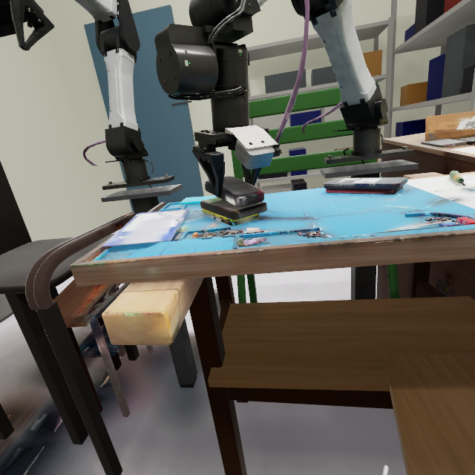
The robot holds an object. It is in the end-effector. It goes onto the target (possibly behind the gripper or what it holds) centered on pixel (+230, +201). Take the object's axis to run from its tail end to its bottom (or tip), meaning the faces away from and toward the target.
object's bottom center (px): (232, 194)
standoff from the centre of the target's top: 11 mm
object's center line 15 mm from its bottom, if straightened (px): (231, 185)
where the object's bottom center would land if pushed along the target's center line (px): (233, 200)
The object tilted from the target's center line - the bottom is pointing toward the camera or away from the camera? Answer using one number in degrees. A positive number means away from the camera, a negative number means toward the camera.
8
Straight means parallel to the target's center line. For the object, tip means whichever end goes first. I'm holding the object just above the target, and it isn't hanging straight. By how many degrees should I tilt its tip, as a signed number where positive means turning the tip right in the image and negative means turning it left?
5°
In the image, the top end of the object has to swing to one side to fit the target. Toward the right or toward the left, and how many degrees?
Toward the left, 5°
